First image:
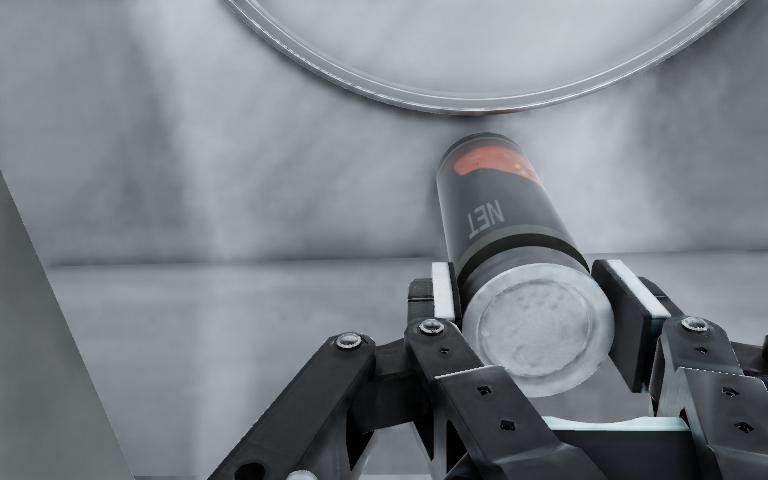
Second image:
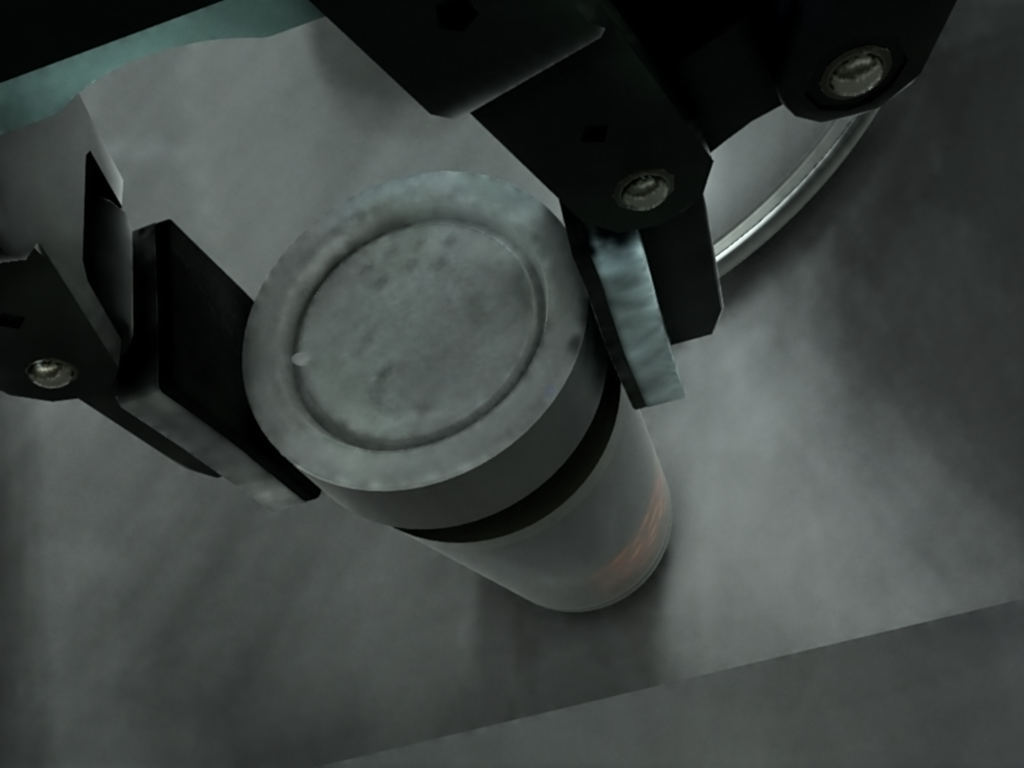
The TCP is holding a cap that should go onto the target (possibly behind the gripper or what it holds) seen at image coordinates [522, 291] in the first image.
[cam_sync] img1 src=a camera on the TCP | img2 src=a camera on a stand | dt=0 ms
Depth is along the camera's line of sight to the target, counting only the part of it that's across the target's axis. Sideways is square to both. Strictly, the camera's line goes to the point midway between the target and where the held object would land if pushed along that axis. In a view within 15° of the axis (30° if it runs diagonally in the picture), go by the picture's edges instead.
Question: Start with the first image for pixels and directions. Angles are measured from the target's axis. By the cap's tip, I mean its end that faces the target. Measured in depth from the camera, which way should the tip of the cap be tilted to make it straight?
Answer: Toward the camera
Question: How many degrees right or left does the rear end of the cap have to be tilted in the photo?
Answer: 3° left.
